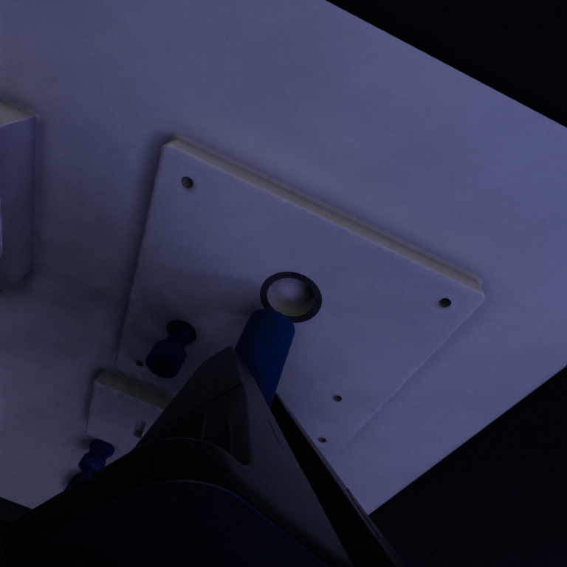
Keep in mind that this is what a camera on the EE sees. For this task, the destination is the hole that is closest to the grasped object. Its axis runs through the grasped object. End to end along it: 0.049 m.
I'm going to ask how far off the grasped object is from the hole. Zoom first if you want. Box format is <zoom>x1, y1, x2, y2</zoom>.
<zoom>210, 240, 360, 390</zoom>
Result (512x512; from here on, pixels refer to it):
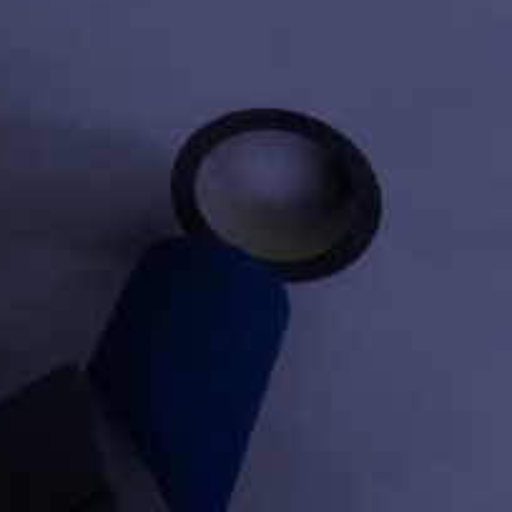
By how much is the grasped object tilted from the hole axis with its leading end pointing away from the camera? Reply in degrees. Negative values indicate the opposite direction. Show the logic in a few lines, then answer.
If it were straight, the grasped object would be seen about 42° from end-on
It's seen about 50° from end-on
Its tail end leans 50 - 42 = 8° away from the camera, so its leading end points towards the camera
Answer: -8
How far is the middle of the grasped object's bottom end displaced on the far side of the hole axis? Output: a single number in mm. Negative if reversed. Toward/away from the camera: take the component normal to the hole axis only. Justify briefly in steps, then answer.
Leading end at (211, 292), hole at (274, 199)
Gap along the axis ≈ 11.8 mm
Pushed straight in, it lands at (233, 220)
Its miss has a component of 30.9 px away from the camera
Scale that way ≈ 7.62 px/mm
Offset = 30.9 / 7.62 = 4.1 mm
Answer: 4.1
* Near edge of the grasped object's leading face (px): (225, 237)
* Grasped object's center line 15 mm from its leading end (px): (164, 412)
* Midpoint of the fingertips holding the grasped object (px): (123, 471)
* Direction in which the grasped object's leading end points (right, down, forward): [0.26, -0.64, 0.72]
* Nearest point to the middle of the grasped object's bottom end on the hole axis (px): (255, 271)
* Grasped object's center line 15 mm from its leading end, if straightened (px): (178, 400)
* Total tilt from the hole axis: 9°
